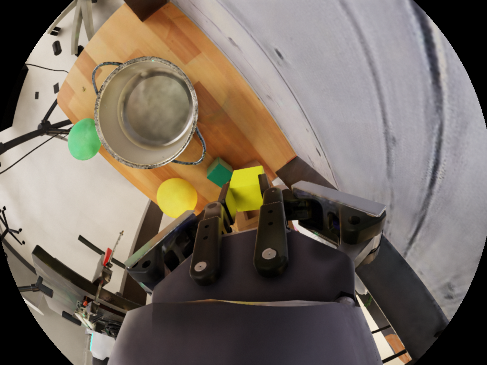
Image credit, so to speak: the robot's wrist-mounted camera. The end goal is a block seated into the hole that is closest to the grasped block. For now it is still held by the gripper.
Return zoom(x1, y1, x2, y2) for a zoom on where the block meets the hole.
zoom(210, 150, 320, 260)
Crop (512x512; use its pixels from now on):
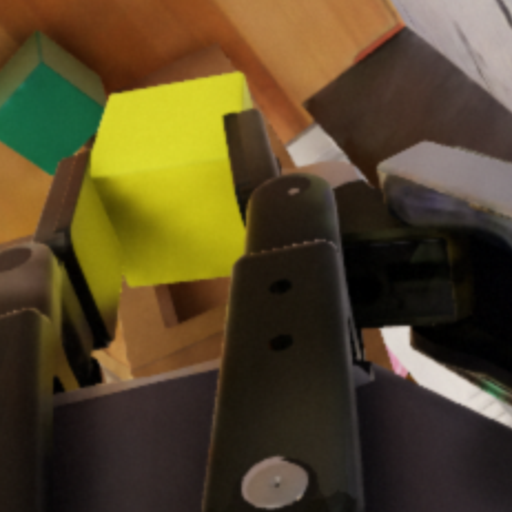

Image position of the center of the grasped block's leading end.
(203, 233)

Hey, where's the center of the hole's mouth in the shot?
(217, 251)

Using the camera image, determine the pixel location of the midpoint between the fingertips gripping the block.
(173, 186)

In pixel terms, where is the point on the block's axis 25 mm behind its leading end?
(172, 138)

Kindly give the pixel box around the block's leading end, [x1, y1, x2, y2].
[127, 180, 271, 290]

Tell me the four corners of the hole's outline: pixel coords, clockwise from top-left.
(140, 239), (263, 182), (307, 265), (165, 330)

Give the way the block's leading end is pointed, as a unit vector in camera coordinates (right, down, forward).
[0.27, 0.79, 0.55]

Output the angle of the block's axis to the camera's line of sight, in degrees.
50 degrees

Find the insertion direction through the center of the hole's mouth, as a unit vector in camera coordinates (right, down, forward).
[0.39, 0.76, 0.52]

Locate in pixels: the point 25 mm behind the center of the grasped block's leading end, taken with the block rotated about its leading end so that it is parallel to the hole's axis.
(156, 143)

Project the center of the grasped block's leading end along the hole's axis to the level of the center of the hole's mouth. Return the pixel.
(232, 290)

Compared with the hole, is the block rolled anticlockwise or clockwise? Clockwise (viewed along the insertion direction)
clockwise

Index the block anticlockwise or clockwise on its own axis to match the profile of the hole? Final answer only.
anticlockwise

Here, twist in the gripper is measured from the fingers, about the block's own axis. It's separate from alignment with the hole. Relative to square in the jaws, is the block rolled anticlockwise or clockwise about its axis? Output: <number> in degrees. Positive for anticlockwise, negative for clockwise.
-10

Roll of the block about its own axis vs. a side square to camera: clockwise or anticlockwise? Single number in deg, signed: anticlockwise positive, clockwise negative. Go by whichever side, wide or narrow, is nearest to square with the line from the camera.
-16

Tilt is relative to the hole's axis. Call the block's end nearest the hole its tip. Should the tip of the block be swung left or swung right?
It should be swung right.

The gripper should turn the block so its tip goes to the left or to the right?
So the tip goes to the right.

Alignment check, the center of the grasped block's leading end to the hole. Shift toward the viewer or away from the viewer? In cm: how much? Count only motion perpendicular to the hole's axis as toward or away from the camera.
away, 1.4 cm

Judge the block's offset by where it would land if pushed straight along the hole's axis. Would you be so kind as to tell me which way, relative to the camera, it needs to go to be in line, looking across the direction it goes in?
Away from the camera
